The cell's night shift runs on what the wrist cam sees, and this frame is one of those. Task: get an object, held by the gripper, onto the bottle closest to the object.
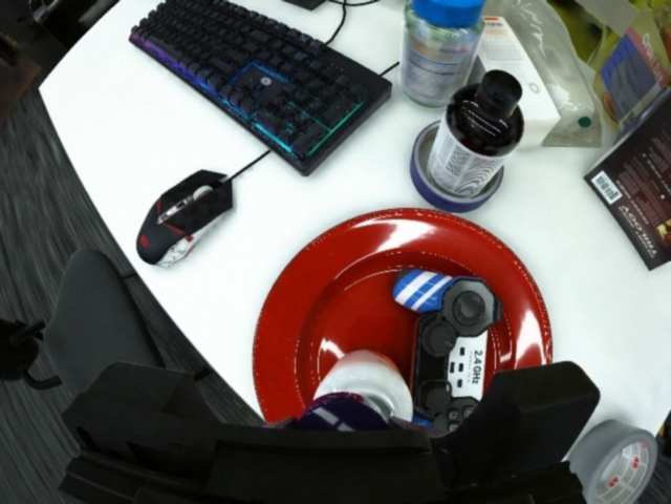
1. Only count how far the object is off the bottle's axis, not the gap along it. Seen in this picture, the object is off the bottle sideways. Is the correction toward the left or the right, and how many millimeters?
Toward the right, 9.0 mm

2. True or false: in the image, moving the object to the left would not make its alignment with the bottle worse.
False

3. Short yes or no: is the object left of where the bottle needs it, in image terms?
Yes

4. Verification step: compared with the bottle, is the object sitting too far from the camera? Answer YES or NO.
YES

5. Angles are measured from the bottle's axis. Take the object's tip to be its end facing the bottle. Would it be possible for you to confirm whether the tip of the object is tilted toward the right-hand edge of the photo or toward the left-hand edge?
It is tilted toward the left-hand edge.

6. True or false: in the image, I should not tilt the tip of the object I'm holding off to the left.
True
